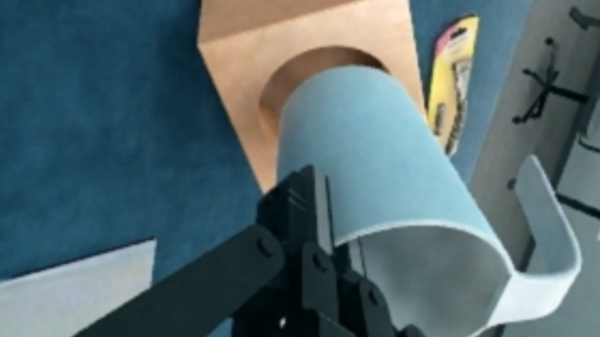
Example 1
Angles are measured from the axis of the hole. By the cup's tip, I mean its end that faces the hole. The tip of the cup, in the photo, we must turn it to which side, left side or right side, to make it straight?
left

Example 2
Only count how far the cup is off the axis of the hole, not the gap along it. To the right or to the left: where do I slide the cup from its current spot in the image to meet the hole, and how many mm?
To the left, 6 mm

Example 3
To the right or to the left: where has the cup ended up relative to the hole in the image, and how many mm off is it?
To the right, 6 mm

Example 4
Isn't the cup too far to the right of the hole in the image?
Yes
